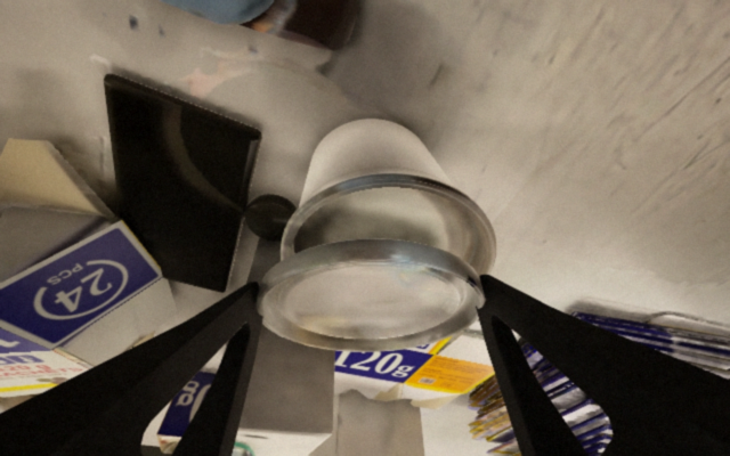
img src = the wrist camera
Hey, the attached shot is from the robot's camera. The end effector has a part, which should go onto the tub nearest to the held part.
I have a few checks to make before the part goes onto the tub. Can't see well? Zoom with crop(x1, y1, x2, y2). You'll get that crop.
crop(170, 20, 600, 450)
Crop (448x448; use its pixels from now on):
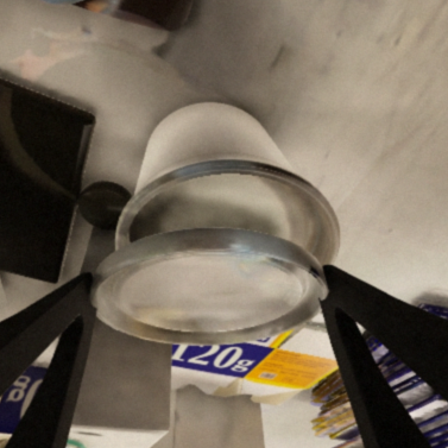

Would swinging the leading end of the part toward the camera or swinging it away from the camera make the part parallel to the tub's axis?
Away

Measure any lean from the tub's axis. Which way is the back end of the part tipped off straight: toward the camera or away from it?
The back end is tipped away from the camera.

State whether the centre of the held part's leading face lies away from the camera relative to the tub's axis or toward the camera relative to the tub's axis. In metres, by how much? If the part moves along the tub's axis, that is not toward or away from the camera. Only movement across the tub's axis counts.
Away, 0.0010 m

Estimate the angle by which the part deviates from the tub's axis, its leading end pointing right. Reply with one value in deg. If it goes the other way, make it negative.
-1

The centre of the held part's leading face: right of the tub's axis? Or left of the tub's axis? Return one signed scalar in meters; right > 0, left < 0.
-0.0075

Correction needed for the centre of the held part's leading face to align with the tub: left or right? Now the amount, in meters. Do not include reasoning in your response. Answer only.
Right, 0.0075 m

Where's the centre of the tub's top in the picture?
[226, 258]

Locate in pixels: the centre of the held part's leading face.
[208, 291]

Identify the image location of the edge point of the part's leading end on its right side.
[320, 287]

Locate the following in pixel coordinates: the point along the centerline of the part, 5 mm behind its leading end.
[208, 303]

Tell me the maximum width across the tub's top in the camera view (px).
226 px

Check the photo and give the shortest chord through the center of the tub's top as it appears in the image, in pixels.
152 px

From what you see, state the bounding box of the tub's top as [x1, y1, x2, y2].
[114, 163, 340, 317]

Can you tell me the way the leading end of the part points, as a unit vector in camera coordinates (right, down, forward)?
[-0.02, -0.79, 0.62]

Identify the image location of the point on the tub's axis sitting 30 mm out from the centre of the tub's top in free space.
[229, 323]

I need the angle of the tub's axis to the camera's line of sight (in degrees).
49 deg

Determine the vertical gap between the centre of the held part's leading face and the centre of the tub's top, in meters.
0.0156 m

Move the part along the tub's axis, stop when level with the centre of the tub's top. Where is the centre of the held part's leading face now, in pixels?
[208, 260]
